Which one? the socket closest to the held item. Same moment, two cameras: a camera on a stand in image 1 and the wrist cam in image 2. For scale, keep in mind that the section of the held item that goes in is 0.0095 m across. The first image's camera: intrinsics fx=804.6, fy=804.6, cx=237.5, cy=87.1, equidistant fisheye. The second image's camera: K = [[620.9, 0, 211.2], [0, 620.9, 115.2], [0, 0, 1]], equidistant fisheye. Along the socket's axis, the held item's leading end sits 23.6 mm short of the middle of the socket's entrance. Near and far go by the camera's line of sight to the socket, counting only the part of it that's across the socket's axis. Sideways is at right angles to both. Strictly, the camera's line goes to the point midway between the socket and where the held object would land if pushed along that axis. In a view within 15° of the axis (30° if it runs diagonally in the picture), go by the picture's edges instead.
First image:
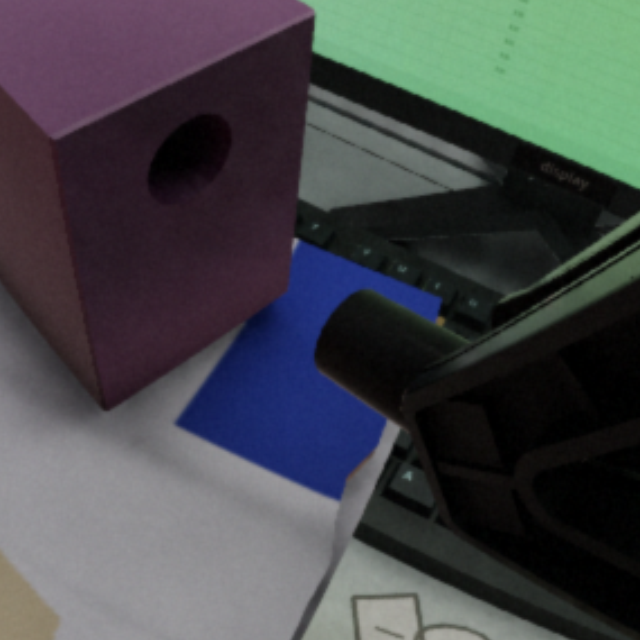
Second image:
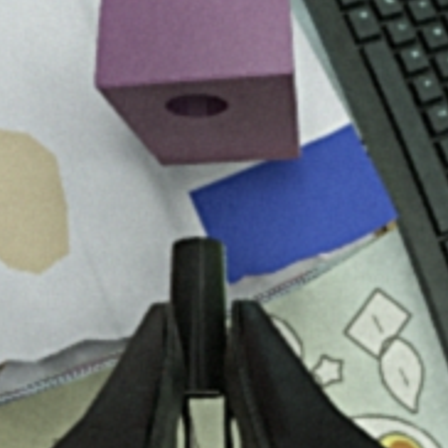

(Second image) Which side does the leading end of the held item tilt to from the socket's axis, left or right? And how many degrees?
right, 0.3°
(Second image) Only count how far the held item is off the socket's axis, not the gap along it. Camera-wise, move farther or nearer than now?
Nearer
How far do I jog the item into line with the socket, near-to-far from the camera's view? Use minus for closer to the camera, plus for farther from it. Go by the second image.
-4.2 mm
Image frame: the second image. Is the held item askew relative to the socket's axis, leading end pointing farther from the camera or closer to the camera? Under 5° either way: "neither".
farther
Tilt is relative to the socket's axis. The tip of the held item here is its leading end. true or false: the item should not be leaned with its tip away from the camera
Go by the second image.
true
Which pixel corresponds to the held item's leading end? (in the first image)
(347, 332)
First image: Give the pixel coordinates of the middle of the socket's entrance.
(191, 160)
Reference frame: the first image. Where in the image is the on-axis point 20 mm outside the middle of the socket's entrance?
(330, 276)
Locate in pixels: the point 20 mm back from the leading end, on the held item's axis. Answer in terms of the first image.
(531, 440)
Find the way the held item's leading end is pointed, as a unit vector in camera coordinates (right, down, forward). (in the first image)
[-0.67, -0.29, 0.68]
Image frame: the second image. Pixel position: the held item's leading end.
(197, 246)
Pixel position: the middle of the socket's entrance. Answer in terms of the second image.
(196, 106)
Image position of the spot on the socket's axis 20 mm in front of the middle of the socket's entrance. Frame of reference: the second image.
(197, 220)
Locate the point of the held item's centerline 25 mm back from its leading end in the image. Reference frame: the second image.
(198, 393)
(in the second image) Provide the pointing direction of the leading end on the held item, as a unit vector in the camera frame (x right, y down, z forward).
[-0.01, -0.84, 0.54]
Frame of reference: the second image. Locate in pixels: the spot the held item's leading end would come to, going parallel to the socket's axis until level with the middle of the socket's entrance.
(197, 114)
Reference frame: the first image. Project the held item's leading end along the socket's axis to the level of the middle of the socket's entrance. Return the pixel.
(186, 192)
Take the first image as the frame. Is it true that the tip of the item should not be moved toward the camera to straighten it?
No
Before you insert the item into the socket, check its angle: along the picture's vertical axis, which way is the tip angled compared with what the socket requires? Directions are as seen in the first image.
Down
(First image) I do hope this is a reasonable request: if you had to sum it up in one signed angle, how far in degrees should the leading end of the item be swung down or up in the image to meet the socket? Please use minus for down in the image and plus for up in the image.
+7.7°
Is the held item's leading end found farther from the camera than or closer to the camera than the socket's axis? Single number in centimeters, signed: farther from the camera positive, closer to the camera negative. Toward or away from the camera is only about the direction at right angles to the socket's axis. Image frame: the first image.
0.32
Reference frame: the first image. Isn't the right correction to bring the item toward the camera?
Yes
